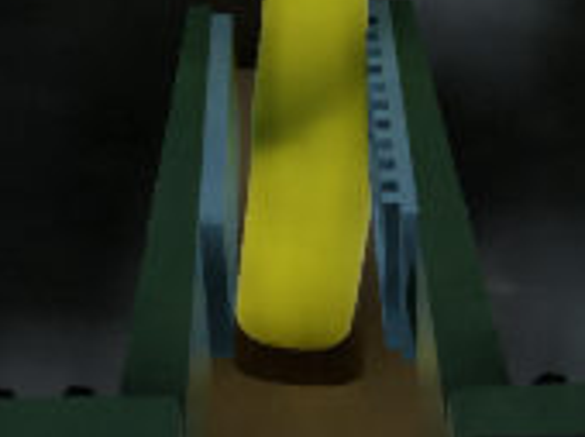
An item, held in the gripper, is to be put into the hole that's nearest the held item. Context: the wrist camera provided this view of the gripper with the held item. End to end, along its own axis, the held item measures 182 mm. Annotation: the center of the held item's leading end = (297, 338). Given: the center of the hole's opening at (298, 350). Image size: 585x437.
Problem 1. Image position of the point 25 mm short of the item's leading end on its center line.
(302, 227)
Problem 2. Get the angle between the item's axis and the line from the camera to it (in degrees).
42°
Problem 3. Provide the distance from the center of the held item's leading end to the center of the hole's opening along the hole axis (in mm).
1.0 mm
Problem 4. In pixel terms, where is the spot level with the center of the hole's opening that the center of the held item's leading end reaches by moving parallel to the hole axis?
(297, 342)
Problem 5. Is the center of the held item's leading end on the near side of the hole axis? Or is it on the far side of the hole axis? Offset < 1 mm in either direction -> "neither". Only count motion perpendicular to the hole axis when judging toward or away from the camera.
far side
